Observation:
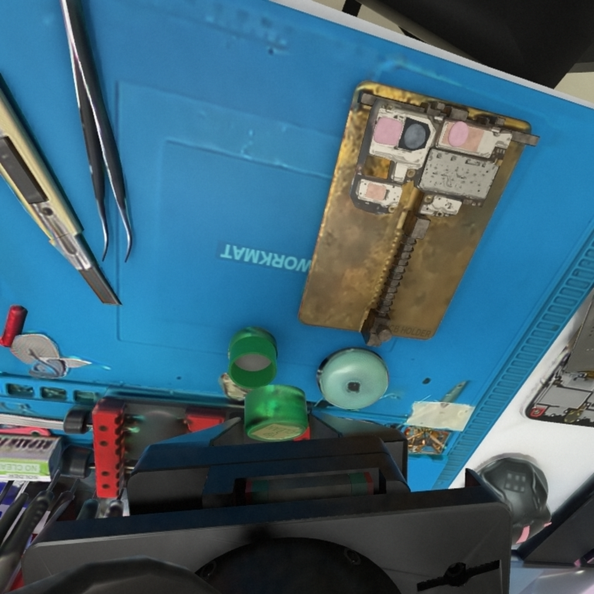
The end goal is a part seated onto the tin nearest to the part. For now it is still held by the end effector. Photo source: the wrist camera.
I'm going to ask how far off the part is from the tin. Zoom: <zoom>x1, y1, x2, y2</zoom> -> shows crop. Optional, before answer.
<zoom>200, 330, 350, 480</zoom>
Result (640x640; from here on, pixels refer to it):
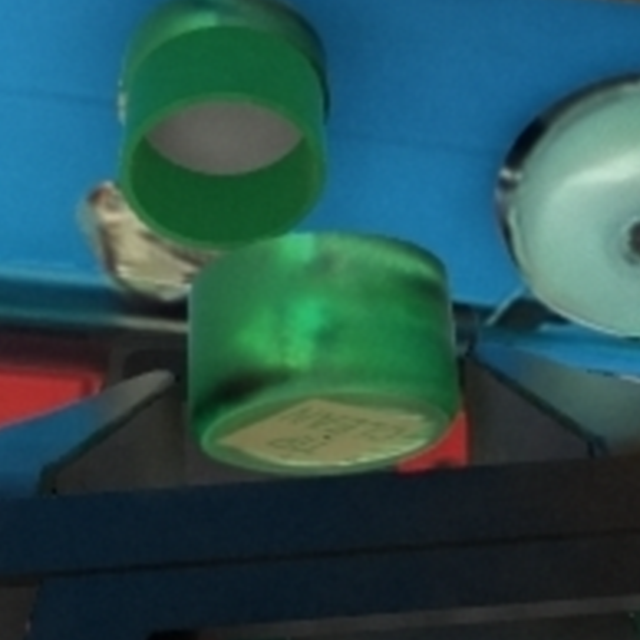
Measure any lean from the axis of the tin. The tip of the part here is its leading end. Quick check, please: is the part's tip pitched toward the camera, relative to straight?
Yes
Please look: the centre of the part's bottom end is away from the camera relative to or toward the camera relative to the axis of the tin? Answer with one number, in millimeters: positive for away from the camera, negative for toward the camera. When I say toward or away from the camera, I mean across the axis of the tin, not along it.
-1
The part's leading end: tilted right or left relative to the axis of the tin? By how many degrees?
left, 1 degree
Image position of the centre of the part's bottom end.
(320, 288)
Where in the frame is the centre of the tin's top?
(223, 174)
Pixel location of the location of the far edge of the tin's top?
(226, 251)
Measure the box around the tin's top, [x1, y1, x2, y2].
[117, 91, 327, 250]
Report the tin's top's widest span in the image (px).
209 px
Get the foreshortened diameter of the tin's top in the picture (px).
159 px
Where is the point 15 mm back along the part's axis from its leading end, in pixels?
(326, 419)
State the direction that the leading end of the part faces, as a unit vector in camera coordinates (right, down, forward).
[-0.08, -0.78, 0.62]
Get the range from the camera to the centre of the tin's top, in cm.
20.2 cm
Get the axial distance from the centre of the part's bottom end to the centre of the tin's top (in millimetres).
21 mm
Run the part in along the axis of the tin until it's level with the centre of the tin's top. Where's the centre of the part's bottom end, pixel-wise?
(313, 167)
